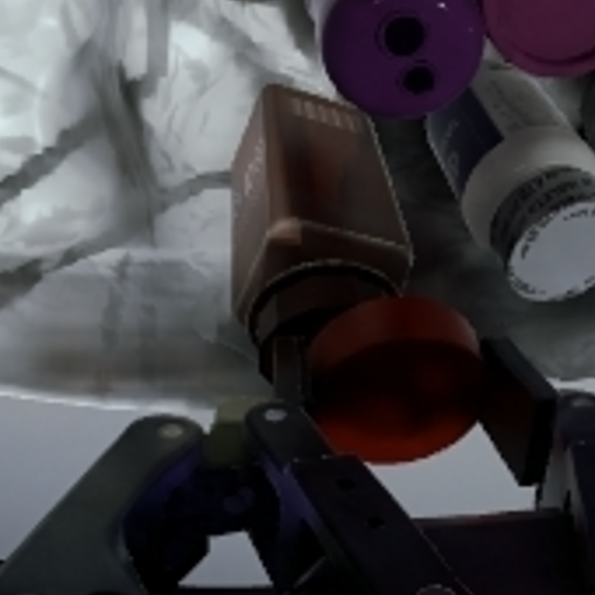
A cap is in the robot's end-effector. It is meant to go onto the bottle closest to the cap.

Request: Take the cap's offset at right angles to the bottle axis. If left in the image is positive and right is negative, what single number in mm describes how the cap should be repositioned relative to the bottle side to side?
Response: +15 mm
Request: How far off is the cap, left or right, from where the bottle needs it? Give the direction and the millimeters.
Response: 15 mm right
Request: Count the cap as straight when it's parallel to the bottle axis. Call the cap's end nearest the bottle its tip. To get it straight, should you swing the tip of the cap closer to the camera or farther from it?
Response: closer
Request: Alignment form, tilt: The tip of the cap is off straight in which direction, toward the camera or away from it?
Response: The tip is off straight by 9.1° away from the camera.
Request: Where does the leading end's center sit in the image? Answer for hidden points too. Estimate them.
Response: [392, 366]
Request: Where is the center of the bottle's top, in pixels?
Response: [331, 358]
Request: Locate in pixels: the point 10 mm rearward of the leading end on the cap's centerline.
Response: [397, 394]
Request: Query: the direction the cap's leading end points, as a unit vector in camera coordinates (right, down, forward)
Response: [-0.01, -0.54, 0.84]
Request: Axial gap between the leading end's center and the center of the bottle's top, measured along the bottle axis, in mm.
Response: 7 mm
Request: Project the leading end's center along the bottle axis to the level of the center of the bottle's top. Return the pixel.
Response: [387, 345]
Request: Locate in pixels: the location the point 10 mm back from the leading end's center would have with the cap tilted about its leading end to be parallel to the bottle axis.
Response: [398, 398]
